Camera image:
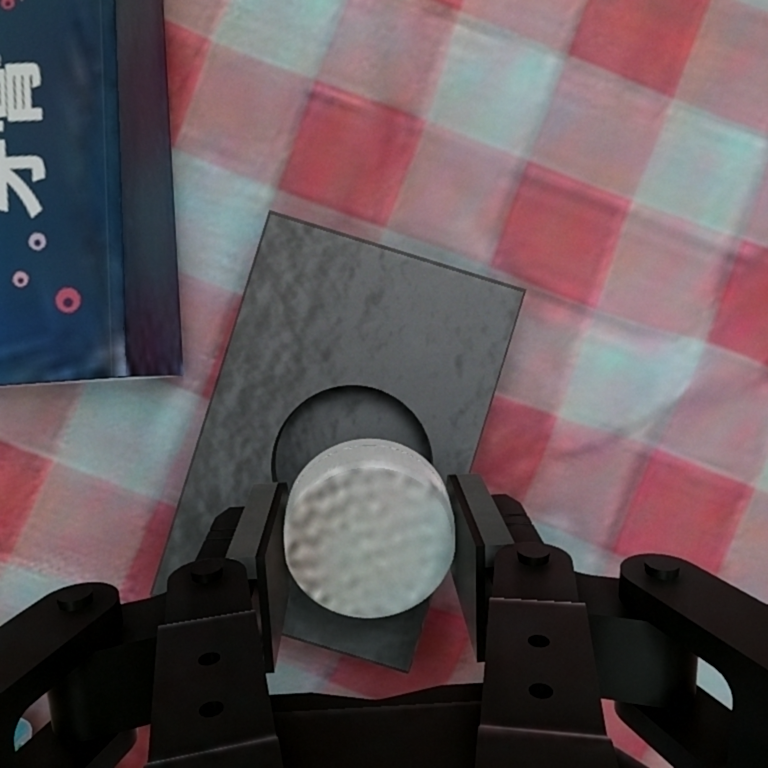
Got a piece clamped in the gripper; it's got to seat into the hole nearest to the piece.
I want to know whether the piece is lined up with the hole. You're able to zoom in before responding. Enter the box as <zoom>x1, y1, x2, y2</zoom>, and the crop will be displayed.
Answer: <zoom>180, 370, 560, 750</zoom>
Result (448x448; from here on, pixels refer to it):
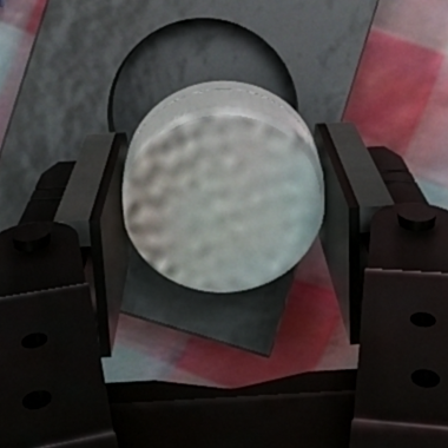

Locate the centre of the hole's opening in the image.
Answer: x=203, y=113

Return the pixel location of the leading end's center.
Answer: x=222, y=171

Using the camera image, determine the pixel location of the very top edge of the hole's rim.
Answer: x=203, y=17

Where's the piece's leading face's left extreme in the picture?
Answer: x=126, y=172

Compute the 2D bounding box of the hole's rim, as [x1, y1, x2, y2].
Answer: [107, 17, 298, 209]

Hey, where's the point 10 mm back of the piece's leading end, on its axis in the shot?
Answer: x=223, y=196

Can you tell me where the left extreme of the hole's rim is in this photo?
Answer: x=107, y=113

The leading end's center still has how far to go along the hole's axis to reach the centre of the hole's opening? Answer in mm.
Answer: Hard to tell when looking along the axis: about 9 to 28 mm. A side view would help.

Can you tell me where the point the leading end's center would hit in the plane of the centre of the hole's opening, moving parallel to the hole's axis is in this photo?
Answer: x=223, y=154

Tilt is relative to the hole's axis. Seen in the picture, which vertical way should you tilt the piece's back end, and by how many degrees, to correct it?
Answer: Up, 16°

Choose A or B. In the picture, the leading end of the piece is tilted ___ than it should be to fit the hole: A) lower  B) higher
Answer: B

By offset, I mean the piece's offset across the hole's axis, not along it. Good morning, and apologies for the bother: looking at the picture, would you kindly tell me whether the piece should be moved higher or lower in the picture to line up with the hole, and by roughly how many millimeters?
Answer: Higher, by 8.7 mm
